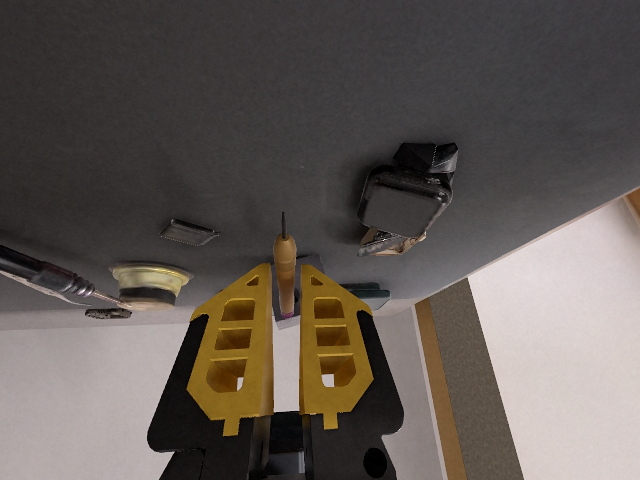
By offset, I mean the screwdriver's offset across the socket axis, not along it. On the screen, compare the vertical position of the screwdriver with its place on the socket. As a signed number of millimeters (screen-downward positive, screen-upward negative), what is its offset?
+17.4 mm
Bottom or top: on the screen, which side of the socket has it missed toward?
bottom
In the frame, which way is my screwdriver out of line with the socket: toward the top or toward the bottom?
bottom
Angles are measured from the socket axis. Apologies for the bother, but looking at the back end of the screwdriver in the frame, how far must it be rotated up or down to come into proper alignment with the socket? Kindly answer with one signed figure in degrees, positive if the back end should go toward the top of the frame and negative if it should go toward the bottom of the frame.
-9°
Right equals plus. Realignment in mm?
1.2 mm
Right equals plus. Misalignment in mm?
-1.2 mm
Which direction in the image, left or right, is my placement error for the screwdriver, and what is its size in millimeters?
Left, 1.2 mm
